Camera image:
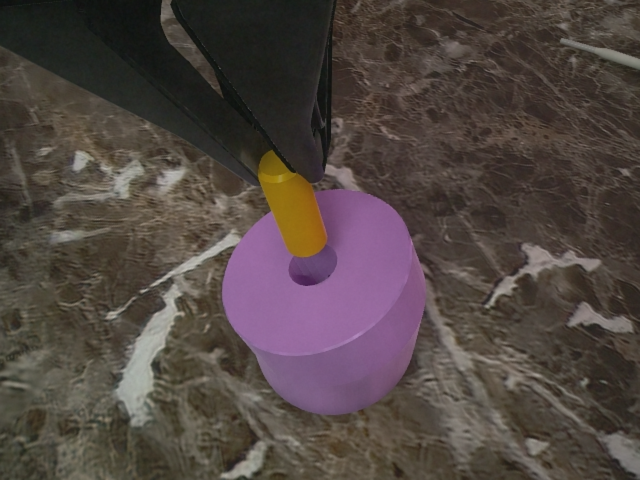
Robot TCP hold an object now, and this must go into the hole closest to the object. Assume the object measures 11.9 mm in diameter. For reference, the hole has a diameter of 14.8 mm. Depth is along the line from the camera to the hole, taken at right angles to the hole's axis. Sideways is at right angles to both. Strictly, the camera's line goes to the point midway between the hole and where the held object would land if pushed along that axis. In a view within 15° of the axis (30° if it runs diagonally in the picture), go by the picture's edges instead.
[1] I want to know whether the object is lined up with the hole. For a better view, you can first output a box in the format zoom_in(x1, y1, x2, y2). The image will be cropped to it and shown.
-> zoom_in(210, 130, 440, 360)
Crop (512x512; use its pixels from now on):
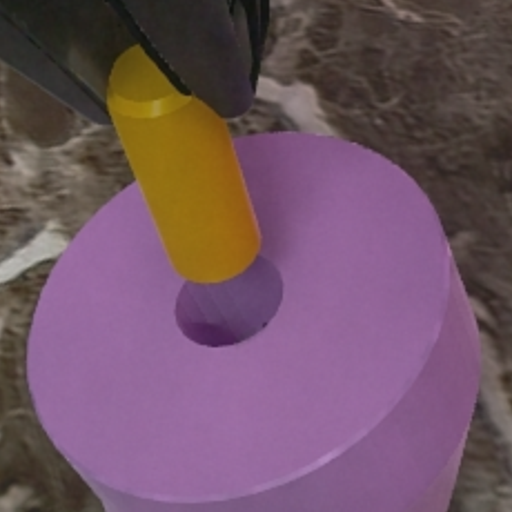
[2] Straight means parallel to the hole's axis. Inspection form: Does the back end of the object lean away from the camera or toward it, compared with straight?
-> The back end leans 3° toward the camera.
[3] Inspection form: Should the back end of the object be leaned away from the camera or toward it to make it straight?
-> The back end should be leaned 3° away from the camera.
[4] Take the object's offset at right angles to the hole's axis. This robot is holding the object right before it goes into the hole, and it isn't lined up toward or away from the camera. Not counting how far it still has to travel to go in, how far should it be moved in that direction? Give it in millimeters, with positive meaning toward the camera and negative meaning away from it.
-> +1 mm
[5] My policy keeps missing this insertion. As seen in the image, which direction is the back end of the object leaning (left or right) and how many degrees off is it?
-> Right, 6 degrees
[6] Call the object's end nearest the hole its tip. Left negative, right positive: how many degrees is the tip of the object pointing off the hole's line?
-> -6°
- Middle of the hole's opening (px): (228, 298)
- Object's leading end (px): (216, 250)
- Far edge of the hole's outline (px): (207, 261)
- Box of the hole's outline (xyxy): [175, 252, 283, 346]
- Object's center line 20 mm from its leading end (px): (178, 143)
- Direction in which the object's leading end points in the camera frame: [0.20, 0.61, 0.76]
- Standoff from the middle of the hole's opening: 8 mm
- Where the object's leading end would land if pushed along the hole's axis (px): (237, 286)
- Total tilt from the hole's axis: 7 deg
